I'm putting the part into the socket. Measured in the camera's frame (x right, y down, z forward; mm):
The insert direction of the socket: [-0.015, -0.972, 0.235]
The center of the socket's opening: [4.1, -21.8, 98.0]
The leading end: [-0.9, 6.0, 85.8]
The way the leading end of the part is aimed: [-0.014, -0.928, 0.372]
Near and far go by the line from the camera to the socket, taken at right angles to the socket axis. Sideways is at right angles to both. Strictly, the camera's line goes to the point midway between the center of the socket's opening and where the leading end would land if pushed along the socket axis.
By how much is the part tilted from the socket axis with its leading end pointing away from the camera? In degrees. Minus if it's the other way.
8

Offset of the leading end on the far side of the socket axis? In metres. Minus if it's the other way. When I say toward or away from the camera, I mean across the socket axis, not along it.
-0.0055

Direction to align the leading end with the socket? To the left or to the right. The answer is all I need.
right

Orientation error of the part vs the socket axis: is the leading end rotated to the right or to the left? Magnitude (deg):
0 degrees
